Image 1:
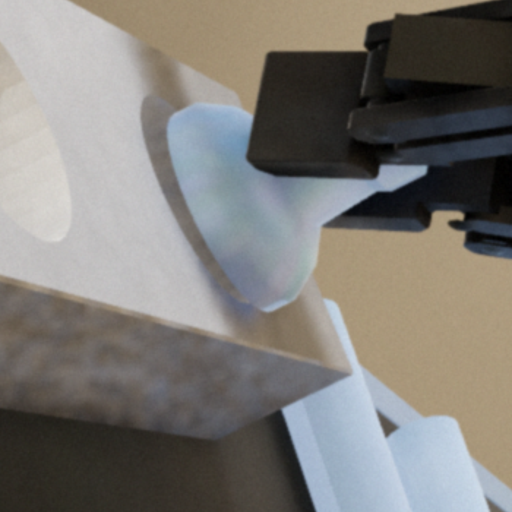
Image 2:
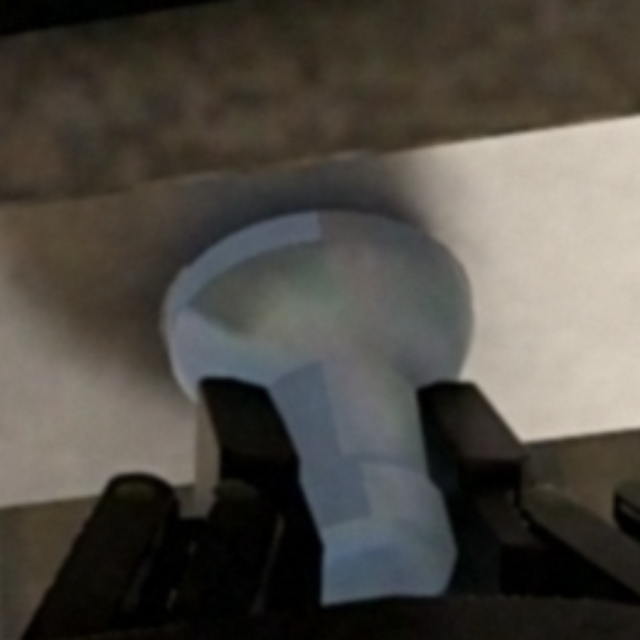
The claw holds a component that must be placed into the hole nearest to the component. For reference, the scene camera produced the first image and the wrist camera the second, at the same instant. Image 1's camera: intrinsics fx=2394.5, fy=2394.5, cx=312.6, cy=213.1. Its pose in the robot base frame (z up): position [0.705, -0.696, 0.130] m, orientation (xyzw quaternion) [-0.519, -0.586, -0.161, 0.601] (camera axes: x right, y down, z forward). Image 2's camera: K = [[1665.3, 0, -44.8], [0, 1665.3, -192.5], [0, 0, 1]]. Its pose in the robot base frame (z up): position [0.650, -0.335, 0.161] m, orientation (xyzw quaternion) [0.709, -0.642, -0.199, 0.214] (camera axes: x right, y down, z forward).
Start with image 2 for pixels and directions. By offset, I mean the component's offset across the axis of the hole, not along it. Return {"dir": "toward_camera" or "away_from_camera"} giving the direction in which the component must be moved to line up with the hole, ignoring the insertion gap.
{"dir": "away_from_camera"}
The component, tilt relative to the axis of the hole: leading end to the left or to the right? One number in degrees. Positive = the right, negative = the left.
-0.2
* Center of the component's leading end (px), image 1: [223, 212]
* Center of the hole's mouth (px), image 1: [201, 198]
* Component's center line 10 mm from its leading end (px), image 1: [278, 185]
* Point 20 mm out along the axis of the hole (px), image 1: [309, 143]
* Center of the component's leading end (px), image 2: [315, 315]
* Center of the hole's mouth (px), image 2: [315, 317]
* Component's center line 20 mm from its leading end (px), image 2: [348, 464]
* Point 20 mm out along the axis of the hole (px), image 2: [346, 464]
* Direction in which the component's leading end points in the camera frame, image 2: [0.01, -0.55, 0.83]
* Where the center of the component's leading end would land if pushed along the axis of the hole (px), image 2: [312, 297]
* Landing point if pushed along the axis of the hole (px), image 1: [209, 219]
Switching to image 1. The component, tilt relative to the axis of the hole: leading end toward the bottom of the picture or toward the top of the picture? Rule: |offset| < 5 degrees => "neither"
neither
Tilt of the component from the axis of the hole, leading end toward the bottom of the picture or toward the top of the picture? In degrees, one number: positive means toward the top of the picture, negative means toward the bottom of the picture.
+0.2
